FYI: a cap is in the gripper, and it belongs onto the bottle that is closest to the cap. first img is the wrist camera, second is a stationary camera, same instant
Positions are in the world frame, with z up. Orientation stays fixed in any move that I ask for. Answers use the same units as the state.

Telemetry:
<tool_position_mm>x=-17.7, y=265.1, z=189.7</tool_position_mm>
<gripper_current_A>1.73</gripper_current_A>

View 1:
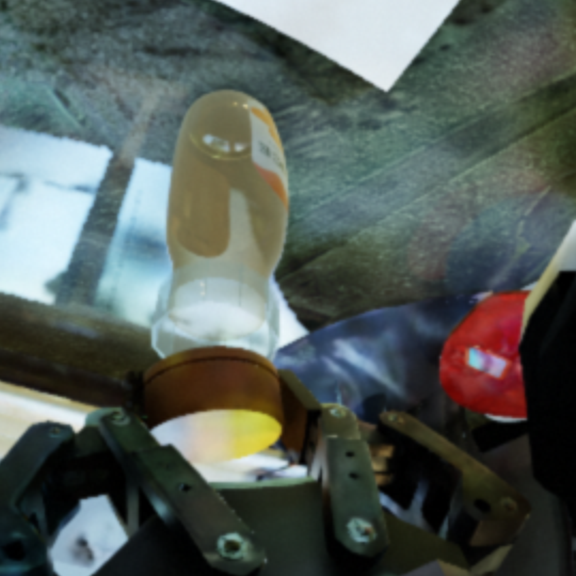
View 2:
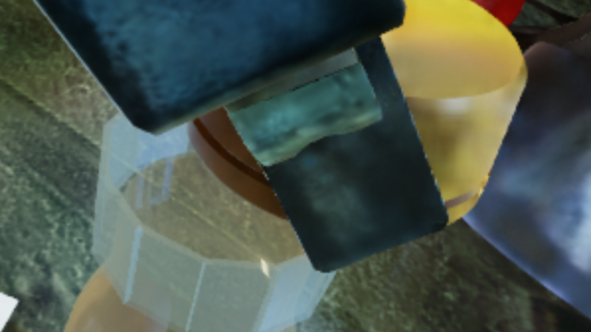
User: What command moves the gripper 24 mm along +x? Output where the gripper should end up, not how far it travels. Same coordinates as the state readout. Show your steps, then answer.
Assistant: Now at x=-17.7, y=265.1, z=189.7
Move by x=24.0, y=0.0, z=0.0
x: -17.7 + 24.0 = 6.3
y: 265.1 + 0.0 = 265.1
z: 189.7 + 0.0 = 189.7
Final answer: x=6.3, y=265.1, z=189.7
